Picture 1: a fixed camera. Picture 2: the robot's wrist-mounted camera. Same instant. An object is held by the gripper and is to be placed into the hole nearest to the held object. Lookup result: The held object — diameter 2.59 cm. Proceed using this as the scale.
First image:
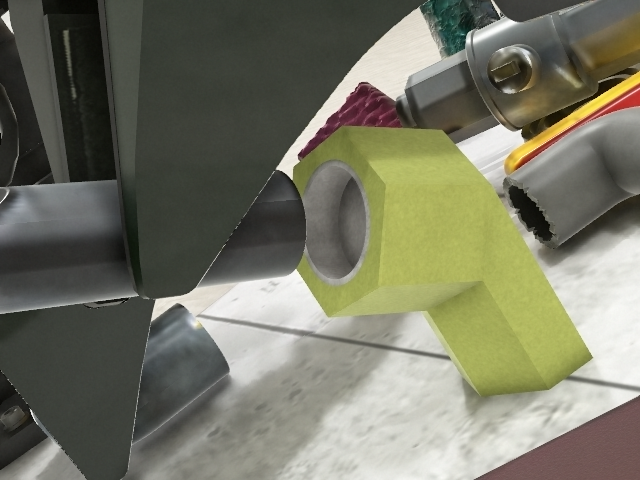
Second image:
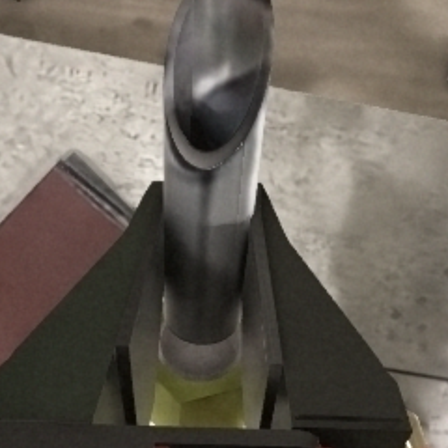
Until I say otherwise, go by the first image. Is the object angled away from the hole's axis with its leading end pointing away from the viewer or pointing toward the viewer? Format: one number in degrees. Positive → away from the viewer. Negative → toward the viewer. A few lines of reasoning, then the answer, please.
If it were straight, the object would be seen about 59° from end-on
It's seen about 58° from end-on
Its back end leans 59 - 58 = 1° toward the viewer, so its leading end points away from the viewer
=> 1
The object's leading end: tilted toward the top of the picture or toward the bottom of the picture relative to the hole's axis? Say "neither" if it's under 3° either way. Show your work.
Leading end at (277,223)
50 mm back along its center line: (80,242)
If it were straight, that would be at (78,226)
The difference has a component of 16.5 px toward the bottom of the picture
At about 4.65 px/mm, that's 16.5 / 4.65 = 3.5 mm
Its back end leans asin(3.5 / 50) = 4° that way, so its leading end points toward the top of the picture
=> Up
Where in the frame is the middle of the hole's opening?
(333,222)
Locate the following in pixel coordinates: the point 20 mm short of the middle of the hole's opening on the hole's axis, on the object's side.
(263,223)
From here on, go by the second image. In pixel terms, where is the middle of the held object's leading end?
(202,313)
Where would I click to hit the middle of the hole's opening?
(200,340)
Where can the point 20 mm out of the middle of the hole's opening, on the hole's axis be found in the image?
(202,305)
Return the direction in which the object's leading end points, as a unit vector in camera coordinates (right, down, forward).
[-0.07, 0.83, 0.55]
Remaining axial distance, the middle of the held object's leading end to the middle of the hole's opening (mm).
16.0 mm
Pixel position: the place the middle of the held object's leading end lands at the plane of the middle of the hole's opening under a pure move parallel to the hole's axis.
(200,341)
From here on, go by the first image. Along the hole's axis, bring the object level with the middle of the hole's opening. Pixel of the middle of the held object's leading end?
(332,222)
